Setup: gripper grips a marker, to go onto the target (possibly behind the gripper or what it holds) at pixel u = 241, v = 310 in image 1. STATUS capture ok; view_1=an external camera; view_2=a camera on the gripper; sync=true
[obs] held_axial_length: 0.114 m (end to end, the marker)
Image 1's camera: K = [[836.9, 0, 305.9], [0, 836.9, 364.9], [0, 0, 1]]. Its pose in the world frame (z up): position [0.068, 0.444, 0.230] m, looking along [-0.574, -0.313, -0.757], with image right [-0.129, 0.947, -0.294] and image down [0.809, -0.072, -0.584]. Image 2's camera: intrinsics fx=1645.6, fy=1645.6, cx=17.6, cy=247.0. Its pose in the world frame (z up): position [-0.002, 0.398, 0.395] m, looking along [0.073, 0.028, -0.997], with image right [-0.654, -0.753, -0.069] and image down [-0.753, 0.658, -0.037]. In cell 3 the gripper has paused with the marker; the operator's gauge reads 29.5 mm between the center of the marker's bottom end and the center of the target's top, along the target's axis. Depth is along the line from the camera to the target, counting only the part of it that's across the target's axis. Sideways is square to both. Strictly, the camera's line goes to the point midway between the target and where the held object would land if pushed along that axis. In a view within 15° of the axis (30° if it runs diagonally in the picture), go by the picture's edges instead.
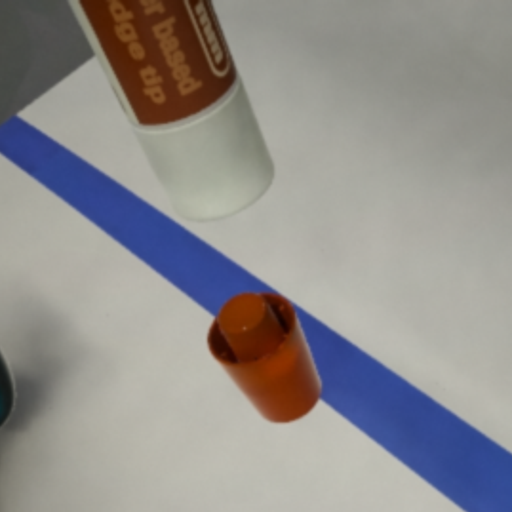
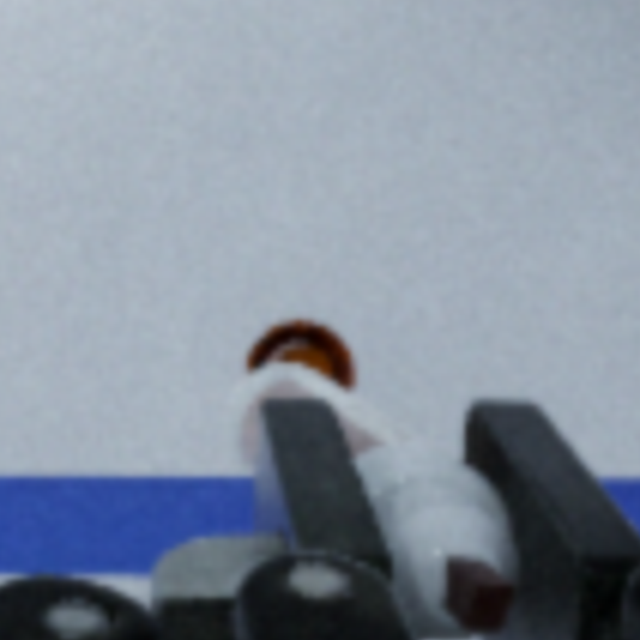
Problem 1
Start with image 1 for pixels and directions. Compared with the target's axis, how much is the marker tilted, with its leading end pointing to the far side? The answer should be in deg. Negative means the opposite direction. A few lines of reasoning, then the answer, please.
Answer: Leading end at (222, 186)
20 mm back along its center line: (173, 73)
If it were straight, that would be at (170, 79)
The difference has a component of 5.0 px to the far side
At about 3.61 px/mm, that's 5.0 / 3.61 = 1.4 mm
Its rear end leans asin(1.4 / 20) = 4° that way, so its leading end points to the near side
Answer: -4
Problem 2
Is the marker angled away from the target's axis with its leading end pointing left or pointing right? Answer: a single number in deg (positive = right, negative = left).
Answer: -2
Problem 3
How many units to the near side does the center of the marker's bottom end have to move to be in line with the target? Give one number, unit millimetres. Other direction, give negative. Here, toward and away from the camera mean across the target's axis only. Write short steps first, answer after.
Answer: Leading end at (222, 186), target at (241, 310)
Gap along the axis ≈ 29.5 mm
Pushed straight on, it lands at (281, 305)
Its miss has a component of 14.4 px to the near side
Scale that way ≈ 3.76 px/mm
Offset = 14.4 / 3.76 = 3.8 mm
Answer: -3.8
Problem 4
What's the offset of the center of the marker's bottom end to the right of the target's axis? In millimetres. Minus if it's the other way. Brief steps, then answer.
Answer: Leading end at (222, 186), target at (241, 310)
Gap along the axis ≈ 29.5 mm
Pushed straight on, it lands at (281, 305)
Its miss has a component of 38.5 px right
Scale that way ≈ 5.37 px/mm
Offset = 38.5 / 5.37 = 7.2 mm
Answer: 7.2
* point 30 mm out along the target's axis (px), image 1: (175, 192)
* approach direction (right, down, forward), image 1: [0.29, 0.58, 0.76]
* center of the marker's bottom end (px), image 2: (284, 421)
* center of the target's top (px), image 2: (304, 375)
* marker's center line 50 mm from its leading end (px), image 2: (346, 478)
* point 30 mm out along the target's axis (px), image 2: (325, 384)
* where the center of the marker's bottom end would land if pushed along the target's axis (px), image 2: (267, 409)
